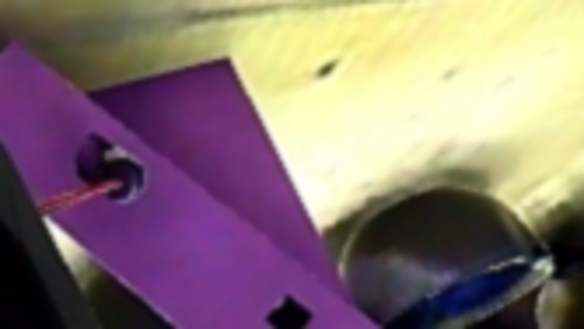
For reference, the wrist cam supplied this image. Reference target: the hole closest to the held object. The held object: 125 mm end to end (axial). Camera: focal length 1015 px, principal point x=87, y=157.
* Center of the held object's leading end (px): x=126, y=175
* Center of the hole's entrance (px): x=96, y=161
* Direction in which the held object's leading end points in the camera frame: [0.28, -0.05, 0.96]
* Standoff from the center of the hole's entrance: 3.7 mm
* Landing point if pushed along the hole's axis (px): x=130, y=179
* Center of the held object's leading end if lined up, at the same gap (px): x=91, y=156

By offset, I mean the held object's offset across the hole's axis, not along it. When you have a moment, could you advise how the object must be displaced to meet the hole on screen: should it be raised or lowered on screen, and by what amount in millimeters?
Raised, 2.8 mm

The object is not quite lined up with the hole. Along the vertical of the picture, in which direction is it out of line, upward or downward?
Downward

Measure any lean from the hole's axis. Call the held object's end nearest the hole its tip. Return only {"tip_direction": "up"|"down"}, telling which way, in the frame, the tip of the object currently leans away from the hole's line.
{"tip_direction": "up"}

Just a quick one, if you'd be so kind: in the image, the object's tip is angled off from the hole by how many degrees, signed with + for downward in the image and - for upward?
-14°

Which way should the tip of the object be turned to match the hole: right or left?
Left

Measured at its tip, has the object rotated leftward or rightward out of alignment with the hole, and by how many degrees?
Rightward, 5°
